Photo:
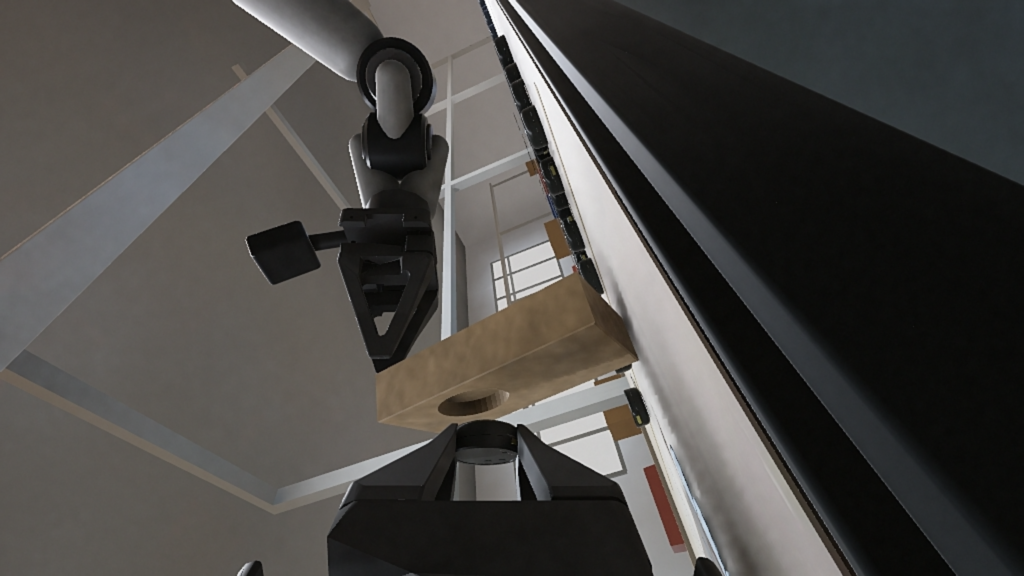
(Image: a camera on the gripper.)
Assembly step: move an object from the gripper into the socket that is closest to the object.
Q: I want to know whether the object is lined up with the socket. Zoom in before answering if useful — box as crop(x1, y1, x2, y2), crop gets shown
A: crop(420, 340, 580, 500)
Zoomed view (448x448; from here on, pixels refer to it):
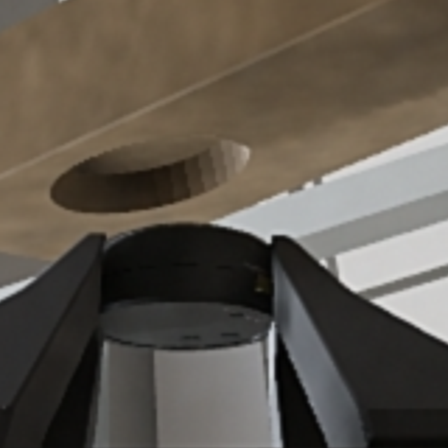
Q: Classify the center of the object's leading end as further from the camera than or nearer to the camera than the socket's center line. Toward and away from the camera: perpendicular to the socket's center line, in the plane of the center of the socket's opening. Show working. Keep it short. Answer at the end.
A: Leading end at x=185, y=241, socket at x=151, y=176
Gap along the axis ≈ 18.1 mm
Pushed straight in, it lands at x=164, y=129
Its miss has a component of 42.9 px nearer to the camera
Scale that way ≈ 2.09 px/mm
Offset = 42.9 / 2.09 = 20.5 mm
Answer: Nearer
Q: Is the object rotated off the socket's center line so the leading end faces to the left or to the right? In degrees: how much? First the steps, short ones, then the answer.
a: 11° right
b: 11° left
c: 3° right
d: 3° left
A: Leading end at x=185, y=241
10 mm back along its center line: x=184, y=309
If it were straight, that would be at x=197, y=308
The difference has a component of 13.3 px to the left
At about 6.83 px/mm, that's 13.3 / 6.83 = 1.9 mm
Its back end leans asin(1.9 / 10) = 11° that way, so its leading end points to the right
Answer: a
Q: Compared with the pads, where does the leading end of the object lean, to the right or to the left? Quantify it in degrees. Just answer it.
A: Left, 1°
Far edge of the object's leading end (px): x=188, y=266
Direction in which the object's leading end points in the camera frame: [-0.02, -0.82, 0.57]
